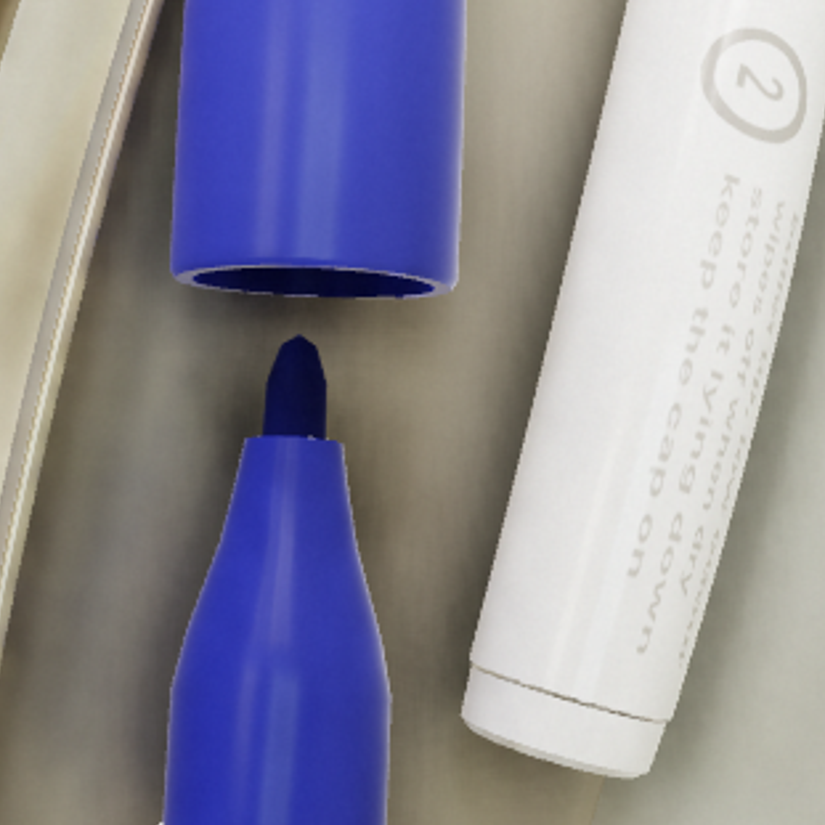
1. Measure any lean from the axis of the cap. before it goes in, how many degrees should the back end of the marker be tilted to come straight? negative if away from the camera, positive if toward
-7°
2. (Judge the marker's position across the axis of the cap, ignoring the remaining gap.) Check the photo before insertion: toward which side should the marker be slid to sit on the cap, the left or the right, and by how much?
The right, 0.8 mm
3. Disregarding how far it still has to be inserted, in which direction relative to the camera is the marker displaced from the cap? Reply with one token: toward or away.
away
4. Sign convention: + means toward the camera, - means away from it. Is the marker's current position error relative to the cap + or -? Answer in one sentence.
The error is -.
